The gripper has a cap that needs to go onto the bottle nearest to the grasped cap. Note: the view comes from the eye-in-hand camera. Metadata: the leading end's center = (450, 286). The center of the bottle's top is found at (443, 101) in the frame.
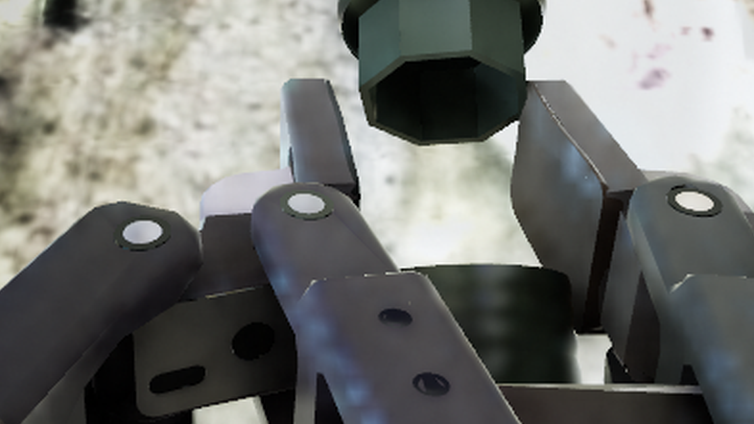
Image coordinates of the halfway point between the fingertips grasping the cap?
(421, 136)
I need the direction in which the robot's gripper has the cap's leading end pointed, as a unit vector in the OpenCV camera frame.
[-0.01, -0.94, 0.34]
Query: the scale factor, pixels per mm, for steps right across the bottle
6.9
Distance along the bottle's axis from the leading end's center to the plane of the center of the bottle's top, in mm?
29.8 mm
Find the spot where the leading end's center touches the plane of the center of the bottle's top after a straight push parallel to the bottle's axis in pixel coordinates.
(442, 102)
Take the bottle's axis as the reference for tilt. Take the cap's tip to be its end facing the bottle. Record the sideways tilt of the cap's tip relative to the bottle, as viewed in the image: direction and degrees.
Left, 2°
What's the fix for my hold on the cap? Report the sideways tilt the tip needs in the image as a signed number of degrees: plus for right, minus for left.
2°
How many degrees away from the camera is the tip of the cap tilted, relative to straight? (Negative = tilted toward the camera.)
-15°
